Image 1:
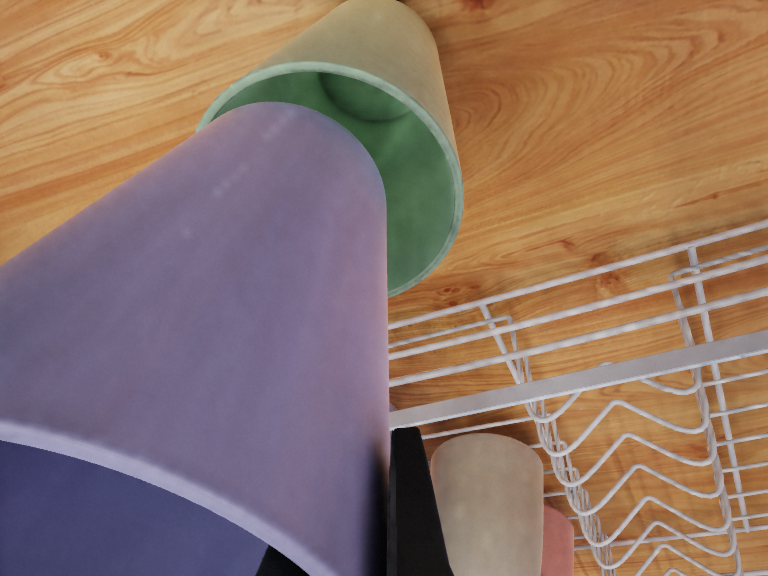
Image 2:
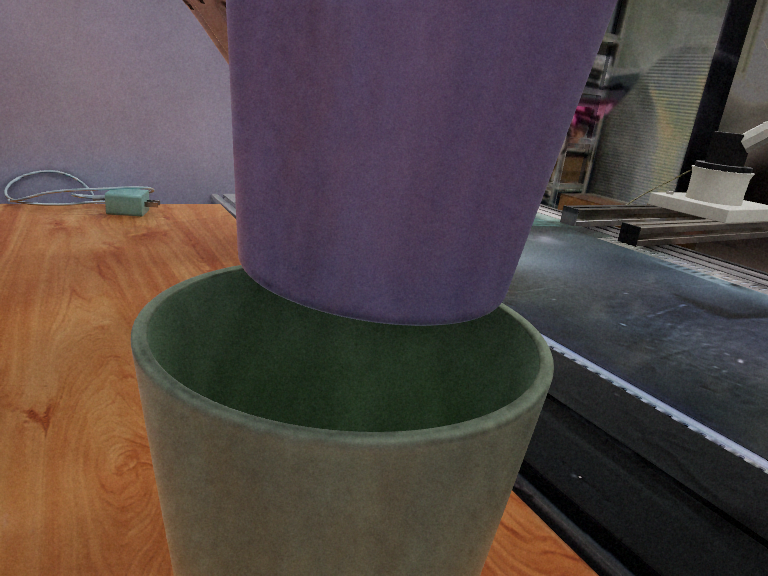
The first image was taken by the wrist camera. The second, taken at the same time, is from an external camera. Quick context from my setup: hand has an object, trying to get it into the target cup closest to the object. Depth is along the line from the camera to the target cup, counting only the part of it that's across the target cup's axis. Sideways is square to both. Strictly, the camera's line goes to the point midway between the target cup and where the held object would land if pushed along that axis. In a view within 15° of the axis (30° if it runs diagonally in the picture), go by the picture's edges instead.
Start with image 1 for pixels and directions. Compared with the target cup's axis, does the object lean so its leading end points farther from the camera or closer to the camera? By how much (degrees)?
Farther, 3.1°

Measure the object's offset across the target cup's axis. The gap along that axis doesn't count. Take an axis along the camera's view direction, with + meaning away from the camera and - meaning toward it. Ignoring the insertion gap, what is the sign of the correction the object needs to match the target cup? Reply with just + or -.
+

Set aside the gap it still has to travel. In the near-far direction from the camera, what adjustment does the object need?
Move it farther from the camera.
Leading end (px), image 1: (287, 198)
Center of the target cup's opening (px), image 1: (324, 200)
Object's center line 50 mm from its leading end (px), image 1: (239, 295)
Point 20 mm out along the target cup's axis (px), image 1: (311, 235)
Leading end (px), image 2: (372, 273)
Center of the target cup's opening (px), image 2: (349, 320)
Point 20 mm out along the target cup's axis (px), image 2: (357, 231)
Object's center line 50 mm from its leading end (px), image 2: (410, 40)
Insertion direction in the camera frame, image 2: [-0.10, 0.94, 0.34]
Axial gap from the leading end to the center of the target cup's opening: 8.0 mm
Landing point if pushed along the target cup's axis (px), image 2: (369, 305)
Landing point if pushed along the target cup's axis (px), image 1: (293, 185)

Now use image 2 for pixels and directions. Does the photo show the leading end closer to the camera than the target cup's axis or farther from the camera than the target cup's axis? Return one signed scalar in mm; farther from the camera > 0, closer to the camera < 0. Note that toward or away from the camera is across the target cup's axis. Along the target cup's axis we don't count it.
10.0
